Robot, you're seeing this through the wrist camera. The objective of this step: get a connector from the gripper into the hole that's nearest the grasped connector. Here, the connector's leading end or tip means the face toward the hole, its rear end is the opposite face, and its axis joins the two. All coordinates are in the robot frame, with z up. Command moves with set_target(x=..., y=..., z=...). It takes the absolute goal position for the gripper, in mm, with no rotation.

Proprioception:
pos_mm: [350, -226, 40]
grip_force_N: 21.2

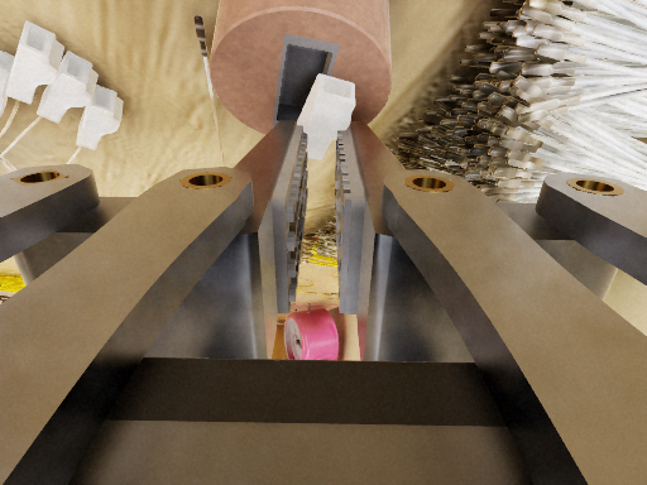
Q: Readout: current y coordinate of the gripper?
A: -226

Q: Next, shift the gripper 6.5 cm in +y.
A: set_target(x=350, y=-161, z=40)

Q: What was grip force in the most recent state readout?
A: 21.2 N

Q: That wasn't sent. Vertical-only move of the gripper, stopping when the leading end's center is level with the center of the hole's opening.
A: set_target(x=350, y=-226, z=39)
